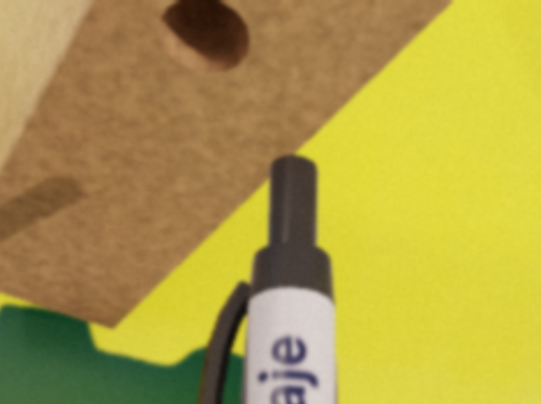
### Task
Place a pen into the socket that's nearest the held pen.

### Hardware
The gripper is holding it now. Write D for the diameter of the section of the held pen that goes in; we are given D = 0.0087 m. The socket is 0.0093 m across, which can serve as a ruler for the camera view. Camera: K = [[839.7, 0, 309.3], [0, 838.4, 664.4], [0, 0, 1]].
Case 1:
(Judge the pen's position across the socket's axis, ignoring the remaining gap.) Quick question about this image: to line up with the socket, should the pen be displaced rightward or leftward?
It should be displaced leftward.
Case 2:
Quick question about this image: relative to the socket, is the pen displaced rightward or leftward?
It's displaced rightward.
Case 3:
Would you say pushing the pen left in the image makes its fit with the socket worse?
No
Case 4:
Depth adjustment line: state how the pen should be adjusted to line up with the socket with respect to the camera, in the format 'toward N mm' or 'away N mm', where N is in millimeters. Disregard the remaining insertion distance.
toward 2 mm
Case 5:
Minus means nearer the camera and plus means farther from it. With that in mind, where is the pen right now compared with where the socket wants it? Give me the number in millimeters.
+2 mm
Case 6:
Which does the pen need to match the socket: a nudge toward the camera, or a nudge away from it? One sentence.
It needs a nudge toward the camera.
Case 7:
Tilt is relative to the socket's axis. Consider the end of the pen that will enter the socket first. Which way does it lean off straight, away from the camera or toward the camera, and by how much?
Toward the camera, 3°
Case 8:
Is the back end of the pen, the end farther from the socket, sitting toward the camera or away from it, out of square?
Away from it
